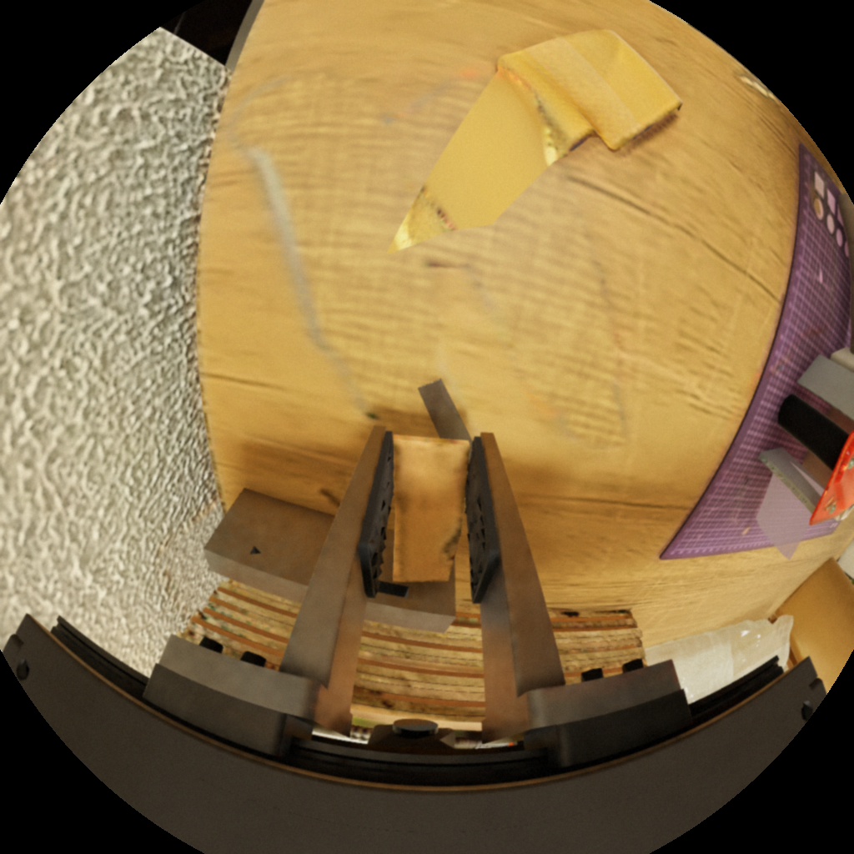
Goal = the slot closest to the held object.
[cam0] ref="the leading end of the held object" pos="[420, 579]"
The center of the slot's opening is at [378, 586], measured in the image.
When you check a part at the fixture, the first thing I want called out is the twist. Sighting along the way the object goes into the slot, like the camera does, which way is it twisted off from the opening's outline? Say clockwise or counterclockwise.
counterclockwise
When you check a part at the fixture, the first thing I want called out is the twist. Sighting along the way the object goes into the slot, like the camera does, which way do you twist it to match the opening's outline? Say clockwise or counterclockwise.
clockwise
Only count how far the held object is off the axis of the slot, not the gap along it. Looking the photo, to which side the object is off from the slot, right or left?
Right
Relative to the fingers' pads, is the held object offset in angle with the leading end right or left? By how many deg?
left, 1°
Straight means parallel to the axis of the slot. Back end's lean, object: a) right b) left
b
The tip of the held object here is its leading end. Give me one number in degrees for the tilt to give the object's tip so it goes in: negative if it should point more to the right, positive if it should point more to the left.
+11°
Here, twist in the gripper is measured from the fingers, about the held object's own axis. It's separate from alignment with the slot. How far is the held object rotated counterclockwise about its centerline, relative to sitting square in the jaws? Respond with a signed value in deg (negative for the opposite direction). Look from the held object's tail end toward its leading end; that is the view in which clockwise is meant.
7
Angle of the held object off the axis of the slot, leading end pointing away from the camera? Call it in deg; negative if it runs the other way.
3
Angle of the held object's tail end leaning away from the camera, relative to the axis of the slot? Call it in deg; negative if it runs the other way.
-3
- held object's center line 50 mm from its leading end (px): [428, 500]
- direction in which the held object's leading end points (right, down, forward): [-0.07, 0.86, 0.50]
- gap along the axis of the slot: 12.4 mm
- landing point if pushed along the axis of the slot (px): [414, 593]
